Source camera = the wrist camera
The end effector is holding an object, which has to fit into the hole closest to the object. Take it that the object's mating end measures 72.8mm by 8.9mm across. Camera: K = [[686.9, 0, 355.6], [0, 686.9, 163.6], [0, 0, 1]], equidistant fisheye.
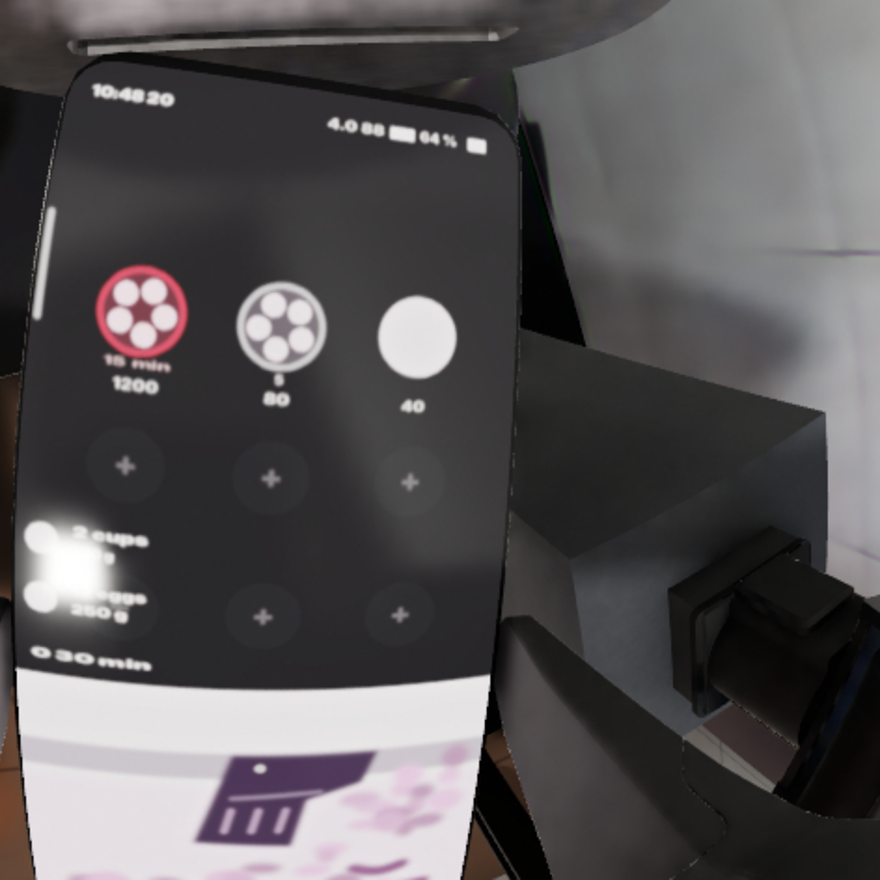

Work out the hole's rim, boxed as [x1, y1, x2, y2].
[71, 26, 516, 54]
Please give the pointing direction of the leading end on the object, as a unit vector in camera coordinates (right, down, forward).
[0.06, -0.95, 0.29]
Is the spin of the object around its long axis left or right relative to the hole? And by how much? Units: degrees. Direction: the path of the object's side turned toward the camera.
1° right
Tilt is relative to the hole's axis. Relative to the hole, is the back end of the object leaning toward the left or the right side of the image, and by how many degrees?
Toward the left side, 9 degrees
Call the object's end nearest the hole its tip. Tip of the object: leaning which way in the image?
Right
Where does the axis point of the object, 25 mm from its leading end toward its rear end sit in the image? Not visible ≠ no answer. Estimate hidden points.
(290, 237)
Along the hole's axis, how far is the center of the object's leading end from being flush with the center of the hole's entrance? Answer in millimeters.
7 mm
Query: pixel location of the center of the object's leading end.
(305, 81)
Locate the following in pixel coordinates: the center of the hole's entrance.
(301, 37)
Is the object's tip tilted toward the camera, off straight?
No.
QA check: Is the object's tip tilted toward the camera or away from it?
The tip is tilted 13° away from the camera.
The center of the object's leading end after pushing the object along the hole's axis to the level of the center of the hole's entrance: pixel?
(301, 37)
